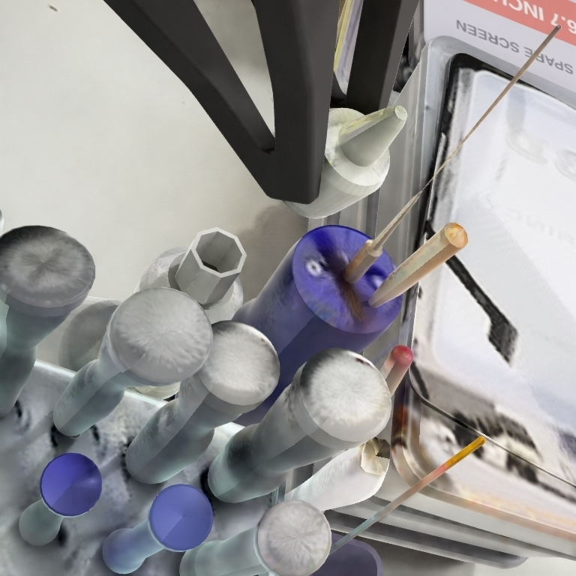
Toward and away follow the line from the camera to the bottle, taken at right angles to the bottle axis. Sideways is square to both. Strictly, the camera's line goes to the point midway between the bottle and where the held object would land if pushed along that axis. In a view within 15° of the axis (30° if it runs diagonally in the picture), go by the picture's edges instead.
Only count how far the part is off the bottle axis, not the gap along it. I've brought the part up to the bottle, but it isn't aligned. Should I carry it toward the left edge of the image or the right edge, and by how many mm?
The left edge, 9.3 mm
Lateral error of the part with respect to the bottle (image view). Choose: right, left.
Right
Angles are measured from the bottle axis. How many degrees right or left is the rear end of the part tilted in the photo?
14° right.
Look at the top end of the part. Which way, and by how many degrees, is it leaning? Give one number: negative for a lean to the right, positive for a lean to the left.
-14°
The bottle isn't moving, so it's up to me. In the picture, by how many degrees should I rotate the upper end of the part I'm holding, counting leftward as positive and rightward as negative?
14°
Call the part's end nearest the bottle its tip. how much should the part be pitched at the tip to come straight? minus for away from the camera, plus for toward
+5°
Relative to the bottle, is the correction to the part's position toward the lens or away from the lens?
Away from the lens
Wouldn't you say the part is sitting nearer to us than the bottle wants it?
Yes
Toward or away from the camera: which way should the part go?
Away from the camera
